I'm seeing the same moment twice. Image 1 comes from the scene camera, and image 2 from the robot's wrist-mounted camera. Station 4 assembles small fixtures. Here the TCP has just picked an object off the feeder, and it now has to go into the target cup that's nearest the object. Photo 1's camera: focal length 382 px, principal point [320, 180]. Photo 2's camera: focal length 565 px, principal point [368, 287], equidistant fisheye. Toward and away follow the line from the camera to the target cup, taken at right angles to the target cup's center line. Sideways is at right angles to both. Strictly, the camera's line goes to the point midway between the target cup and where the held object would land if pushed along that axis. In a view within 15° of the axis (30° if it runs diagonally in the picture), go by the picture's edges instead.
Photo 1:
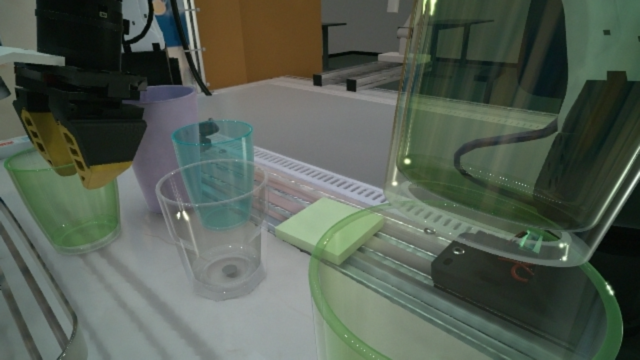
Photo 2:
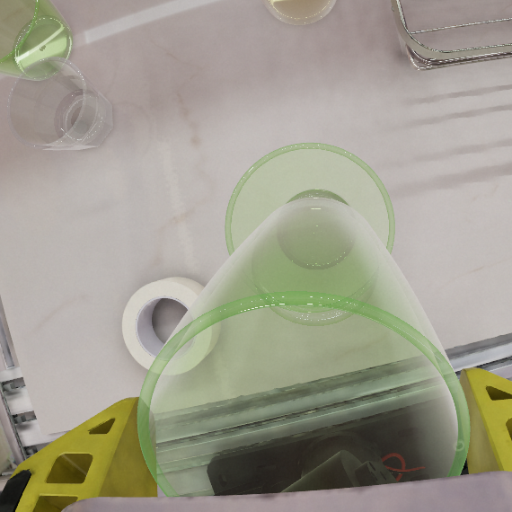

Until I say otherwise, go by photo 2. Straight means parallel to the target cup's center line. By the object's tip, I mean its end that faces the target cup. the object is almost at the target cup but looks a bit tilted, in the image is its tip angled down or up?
its tip is angled up.
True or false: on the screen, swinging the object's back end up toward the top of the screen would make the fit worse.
False
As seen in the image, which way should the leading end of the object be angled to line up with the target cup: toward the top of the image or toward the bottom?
bottom
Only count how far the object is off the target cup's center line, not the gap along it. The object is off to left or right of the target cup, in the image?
Right
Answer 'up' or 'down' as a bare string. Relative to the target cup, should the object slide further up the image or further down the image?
up
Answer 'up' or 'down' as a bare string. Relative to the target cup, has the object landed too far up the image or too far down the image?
down
